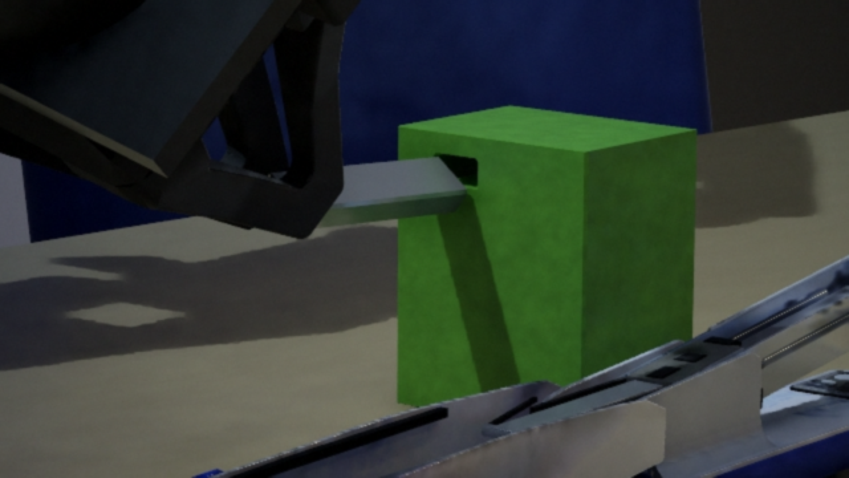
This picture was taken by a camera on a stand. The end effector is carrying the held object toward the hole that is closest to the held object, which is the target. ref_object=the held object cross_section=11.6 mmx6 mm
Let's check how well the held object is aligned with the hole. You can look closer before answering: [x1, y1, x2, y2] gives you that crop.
[300, 90, 520, 310]
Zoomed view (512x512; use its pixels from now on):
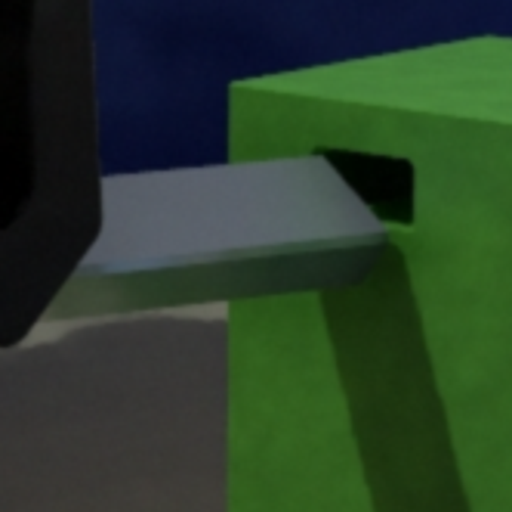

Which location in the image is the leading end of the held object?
[339, 217]

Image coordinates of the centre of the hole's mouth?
[361, 188]

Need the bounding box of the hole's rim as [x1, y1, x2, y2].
[309, 144, 414, 233]

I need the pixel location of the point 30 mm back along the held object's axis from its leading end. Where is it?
[125, 240]

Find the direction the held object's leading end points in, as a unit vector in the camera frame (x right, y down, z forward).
[0.64, -0.08, 0.76]

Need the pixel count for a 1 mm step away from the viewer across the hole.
8.4

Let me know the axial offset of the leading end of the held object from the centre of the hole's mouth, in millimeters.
1.2 mm

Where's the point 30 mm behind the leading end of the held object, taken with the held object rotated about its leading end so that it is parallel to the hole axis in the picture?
[125, 261]

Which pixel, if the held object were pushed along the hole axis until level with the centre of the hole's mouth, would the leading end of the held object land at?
[347, 216]

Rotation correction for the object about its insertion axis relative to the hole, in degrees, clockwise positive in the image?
-36

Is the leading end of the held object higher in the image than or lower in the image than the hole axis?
lower

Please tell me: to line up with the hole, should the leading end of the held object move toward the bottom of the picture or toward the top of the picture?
up

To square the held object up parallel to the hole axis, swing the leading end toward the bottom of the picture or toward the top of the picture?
up

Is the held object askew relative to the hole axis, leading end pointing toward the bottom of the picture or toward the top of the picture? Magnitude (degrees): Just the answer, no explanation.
down, 3°

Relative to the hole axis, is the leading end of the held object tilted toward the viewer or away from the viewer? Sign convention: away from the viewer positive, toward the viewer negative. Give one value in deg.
1

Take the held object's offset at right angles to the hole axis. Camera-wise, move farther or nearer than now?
Nearer

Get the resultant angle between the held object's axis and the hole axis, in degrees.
4°
